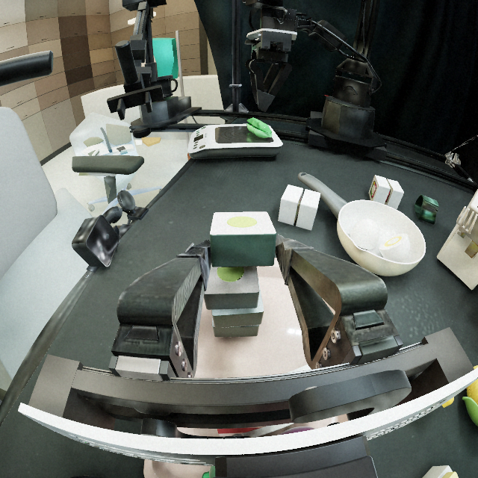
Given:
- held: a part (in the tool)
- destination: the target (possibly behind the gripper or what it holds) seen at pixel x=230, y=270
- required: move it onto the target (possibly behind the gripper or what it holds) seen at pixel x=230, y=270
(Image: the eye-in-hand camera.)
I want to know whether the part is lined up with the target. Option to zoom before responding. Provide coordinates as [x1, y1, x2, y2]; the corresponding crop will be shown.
[190, 150, 350, 310]
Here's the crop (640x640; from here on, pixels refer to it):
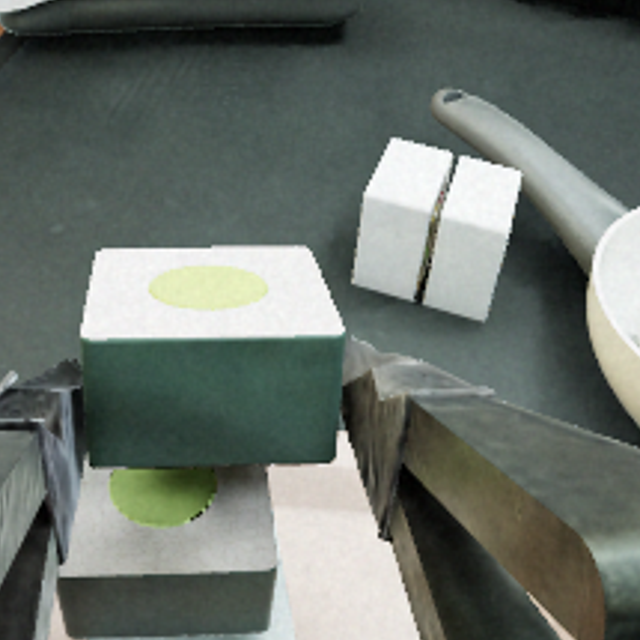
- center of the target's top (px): (162, 482)
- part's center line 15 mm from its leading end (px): (208, 323)
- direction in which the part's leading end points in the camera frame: [0.00, 0.90, 0.43]
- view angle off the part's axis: 61°
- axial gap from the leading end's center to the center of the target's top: 14.6 mm
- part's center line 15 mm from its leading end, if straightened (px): (209, 340)
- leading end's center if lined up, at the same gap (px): (160, 425)
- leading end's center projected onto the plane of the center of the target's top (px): (206, 467)
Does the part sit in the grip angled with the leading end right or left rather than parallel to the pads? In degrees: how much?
0°
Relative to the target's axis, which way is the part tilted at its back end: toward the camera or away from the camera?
away
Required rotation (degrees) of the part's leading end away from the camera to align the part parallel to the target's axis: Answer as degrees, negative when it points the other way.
18
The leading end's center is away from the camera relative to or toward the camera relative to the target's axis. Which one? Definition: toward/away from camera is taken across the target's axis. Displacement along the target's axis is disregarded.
away
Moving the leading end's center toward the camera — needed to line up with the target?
yes
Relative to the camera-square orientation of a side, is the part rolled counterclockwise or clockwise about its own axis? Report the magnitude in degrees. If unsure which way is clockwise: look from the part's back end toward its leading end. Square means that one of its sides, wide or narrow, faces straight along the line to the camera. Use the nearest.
3° counterclockwise
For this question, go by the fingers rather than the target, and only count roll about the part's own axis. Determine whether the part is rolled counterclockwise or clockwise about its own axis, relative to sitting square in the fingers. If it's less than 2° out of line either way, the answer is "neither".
neither
